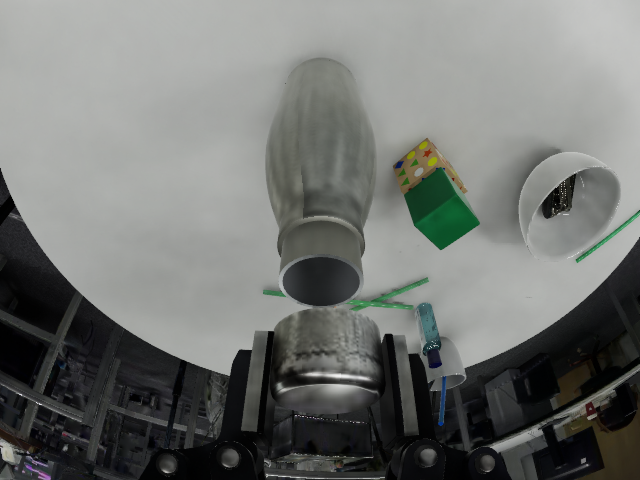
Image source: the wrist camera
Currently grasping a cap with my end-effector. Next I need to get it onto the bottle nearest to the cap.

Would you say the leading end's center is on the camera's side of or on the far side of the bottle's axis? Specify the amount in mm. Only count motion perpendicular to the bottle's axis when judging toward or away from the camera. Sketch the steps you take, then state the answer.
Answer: Leading end at x=326, y=334, bottle at x=321, y=284
Gap along the axis ≈ 15.5 mm
Pushed straight on, it lands at x=325, y=300
Its miss has a component of 16.9 px away from the camera
Scale that way ≈ 1.57 px/mm
Offset = 16.9 / 1.57 = 10.8 mm
Answer: 10.8 mm to the far side
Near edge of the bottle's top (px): x=320, y=253
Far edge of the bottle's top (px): x=321, y=308
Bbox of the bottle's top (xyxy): [278, 254, 363, 308]
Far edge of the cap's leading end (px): x=326, y=357
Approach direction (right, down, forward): [0.00, -0.68, 0.73]
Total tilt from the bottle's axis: 1 degree
